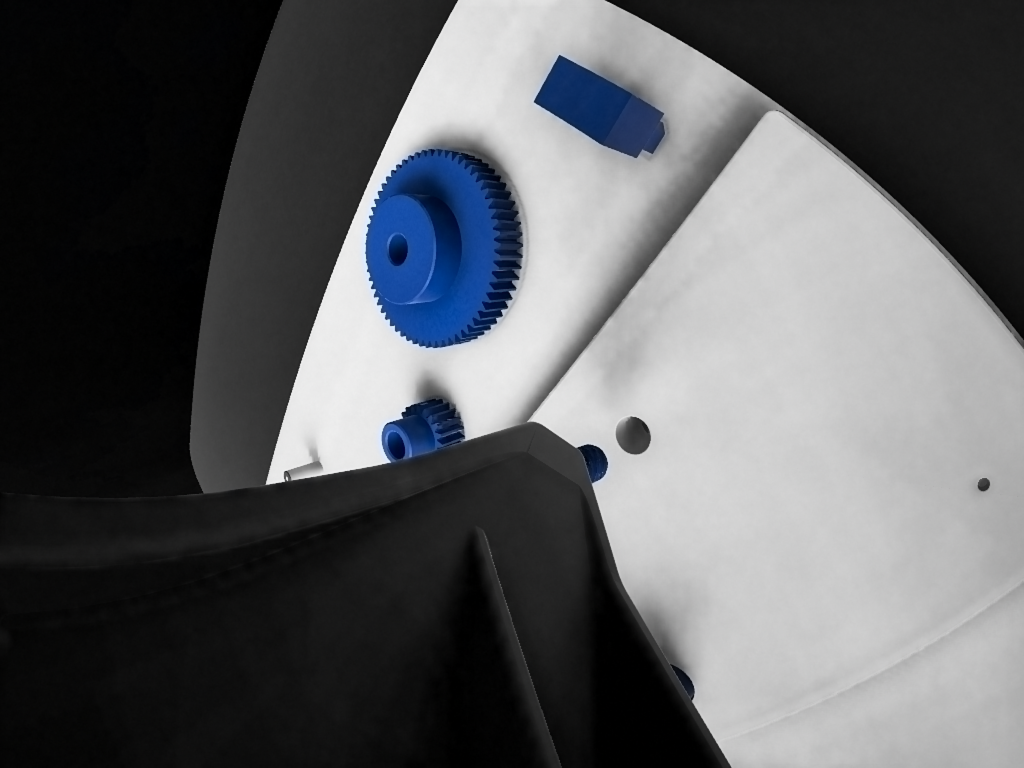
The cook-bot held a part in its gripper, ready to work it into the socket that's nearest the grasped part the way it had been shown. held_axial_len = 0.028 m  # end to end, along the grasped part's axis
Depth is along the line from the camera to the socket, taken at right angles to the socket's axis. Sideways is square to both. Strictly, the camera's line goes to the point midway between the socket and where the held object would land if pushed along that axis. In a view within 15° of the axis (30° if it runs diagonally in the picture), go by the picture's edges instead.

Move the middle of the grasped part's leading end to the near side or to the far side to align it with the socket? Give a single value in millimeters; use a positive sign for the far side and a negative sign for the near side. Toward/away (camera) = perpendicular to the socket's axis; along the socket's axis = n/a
-3.4
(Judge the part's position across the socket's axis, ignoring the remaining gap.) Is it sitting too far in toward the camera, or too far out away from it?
Too far out away from it
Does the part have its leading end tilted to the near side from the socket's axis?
No
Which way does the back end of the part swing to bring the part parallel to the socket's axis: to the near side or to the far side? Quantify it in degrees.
12.9° to the far side
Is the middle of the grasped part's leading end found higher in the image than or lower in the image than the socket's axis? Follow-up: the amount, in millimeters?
0.4 mm lower
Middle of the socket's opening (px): [632, 435]
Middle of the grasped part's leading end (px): [590, 463]
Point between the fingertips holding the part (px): [521, 461]
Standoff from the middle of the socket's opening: 15.0 mm
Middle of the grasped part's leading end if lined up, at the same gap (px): [600, 454]
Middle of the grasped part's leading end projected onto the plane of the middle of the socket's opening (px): [622, 443]
